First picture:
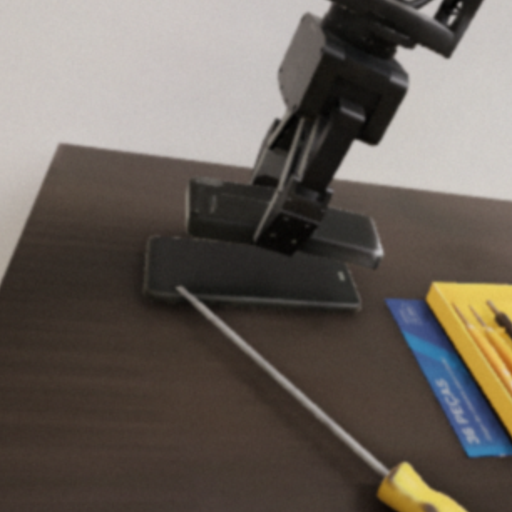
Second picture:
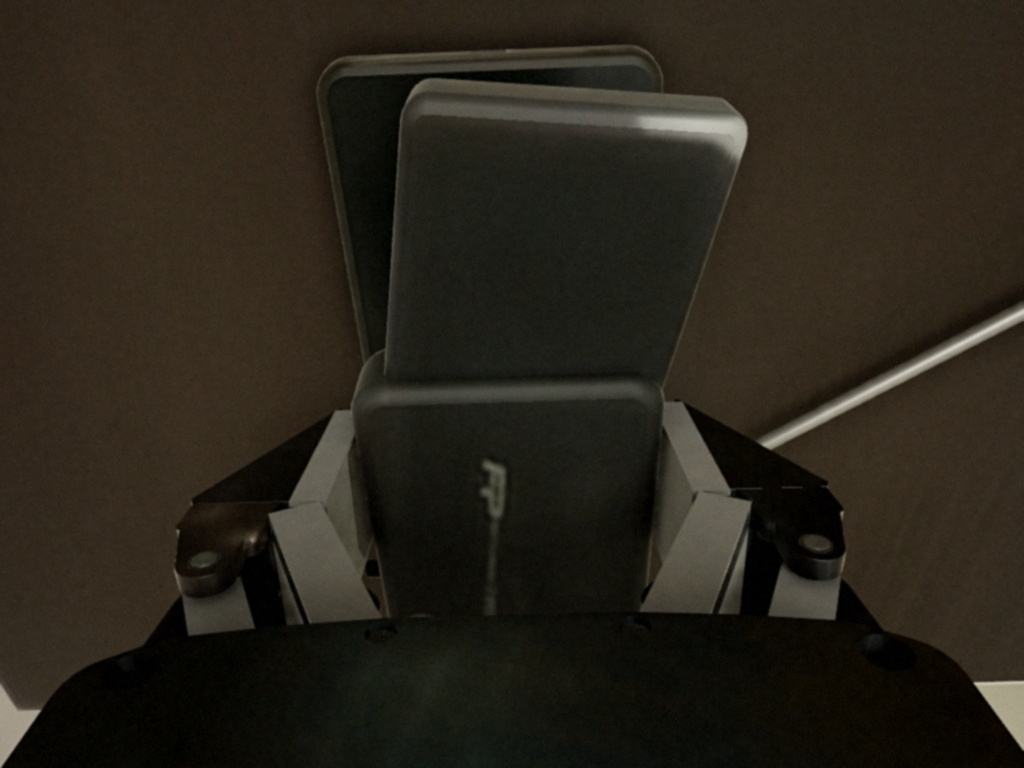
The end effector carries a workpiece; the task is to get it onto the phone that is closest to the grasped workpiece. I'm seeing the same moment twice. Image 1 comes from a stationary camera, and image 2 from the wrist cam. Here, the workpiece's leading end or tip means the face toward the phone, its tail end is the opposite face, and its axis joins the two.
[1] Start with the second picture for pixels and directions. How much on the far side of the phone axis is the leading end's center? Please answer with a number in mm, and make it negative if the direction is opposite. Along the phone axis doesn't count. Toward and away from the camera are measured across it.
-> -13
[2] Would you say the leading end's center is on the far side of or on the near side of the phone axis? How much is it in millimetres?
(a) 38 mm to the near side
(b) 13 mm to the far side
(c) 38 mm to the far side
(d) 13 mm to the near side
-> d
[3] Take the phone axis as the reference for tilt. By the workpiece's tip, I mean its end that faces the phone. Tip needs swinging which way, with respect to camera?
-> Toward the camera.
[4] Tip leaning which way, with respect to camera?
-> Away from the camera.
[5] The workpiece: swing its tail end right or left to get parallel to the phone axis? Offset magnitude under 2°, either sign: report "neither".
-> neither
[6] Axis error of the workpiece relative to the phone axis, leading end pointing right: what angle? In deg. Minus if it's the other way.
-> 1
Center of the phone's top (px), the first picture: [253, 269]
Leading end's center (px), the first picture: [280, 230]
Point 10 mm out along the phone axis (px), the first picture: [255, 257]
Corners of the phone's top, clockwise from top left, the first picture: [148, 233], [342, 250], [364, 306], [143, 292]
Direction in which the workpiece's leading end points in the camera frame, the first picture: [-0.24, 0.82, 0.52]
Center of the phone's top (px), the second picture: [503, 366]
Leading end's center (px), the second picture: [518, 413]
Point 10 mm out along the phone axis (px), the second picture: [503, 389]
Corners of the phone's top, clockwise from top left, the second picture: [309, 65], [667, 51], [626, 557], [398, 566]
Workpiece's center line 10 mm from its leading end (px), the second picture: [519, 442]
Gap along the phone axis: 36 mm
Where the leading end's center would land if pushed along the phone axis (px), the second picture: [514, 323]
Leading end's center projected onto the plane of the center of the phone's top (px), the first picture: [271, 273]
